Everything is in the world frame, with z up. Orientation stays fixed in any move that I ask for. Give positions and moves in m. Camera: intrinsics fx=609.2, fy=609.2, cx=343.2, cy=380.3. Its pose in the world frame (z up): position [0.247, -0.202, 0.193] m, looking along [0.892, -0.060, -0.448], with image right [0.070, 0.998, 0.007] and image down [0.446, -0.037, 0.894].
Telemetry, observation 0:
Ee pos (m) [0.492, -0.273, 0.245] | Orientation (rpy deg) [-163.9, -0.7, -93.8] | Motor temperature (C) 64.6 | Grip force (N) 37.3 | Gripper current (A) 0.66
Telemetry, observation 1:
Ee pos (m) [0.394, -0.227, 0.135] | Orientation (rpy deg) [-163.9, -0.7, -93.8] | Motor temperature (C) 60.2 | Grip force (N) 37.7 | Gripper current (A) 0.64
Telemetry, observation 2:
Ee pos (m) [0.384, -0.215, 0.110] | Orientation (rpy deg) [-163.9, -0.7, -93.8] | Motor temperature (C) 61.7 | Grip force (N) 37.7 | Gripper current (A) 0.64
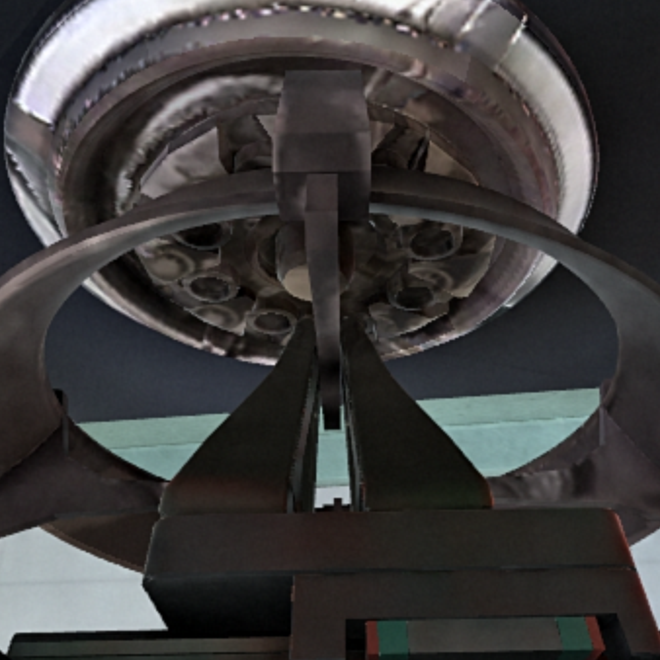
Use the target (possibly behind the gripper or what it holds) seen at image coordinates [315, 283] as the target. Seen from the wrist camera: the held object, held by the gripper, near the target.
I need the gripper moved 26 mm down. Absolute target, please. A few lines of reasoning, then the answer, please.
Now at [0.384, -0.215, 0.110]
Move by [0.000, 0.000, -0.026]
x: 0.384 + 0.000 = 0.384
y: -0.215 + 0.000 = -0.215
z: 0.110 - 0.026 = 0.084
Final answer: [0.384, -0.215, 0.084]

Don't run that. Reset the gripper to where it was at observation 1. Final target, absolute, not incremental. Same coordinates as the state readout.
[0.394, -0.227, 0.135]
